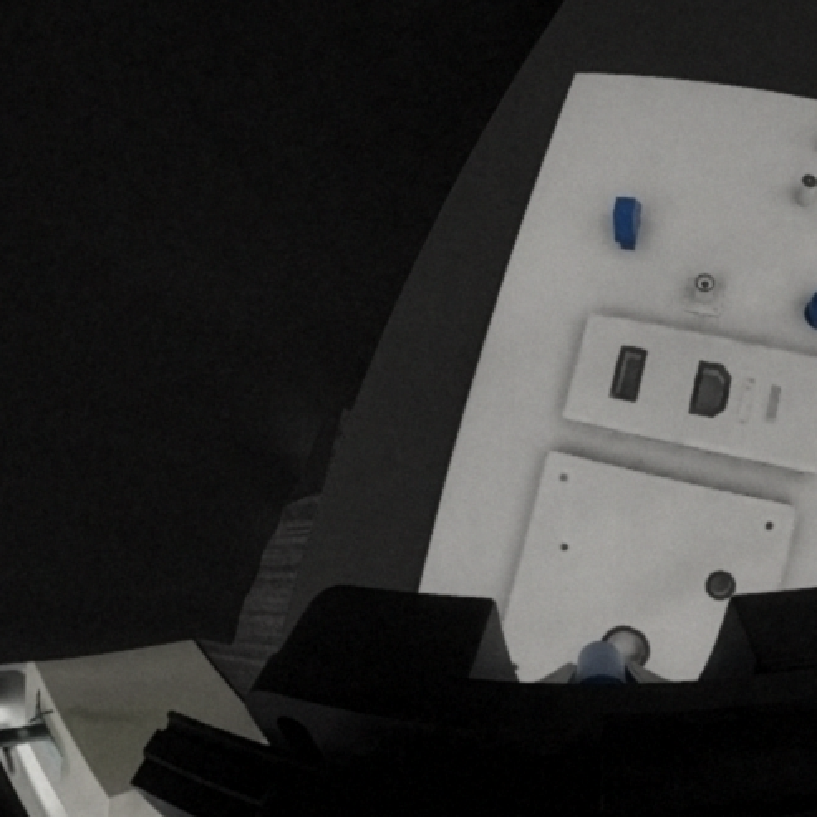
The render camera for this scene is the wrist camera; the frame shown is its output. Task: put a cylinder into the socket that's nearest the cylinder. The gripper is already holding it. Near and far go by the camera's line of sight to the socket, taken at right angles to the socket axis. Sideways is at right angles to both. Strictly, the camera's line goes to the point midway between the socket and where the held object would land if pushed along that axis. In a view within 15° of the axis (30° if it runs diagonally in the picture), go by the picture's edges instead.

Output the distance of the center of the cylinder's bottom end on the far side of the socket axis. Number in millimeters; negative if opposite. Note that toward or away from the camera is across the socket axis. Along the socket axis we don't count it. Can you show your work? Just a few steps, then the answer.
Leading end at (599, 661), socket at (624, 650)
Gap along the axis ≈ 35.9 mm
Pushed straight in, it lands at (613, 637)
Its miss has a component of 6.9 px nearer to the camera
Scale that way ≈ 2.19 px/mm
Offset = 6.9 / 2.19 = 3.2 mm
Answer: -3.2
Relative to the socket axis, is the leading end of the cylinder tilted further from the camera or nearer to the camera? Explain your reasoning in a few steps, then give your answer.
Leading end at (599, 661)
20 mm back along its center line: (600, 675)
If it were straight, that would be at (589, 678)
The difference has a component of 7.5 px nearer to the camera
At about 2.77 px/mm, that's 7.5 / 2.77 = 2.7 mm
Its rear end leans asin(2.7 / 20) = 8° that way, so its leading end points further from the camera
Answer: further
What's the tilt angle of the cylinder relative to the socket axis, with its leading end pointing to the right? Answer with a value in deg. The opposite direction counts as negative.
-7
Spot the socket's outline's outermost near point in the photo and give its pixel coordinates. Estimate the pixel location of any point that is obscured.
(633, 633)
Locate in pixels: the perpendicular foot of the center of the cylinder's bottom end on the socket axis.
(612, 676)
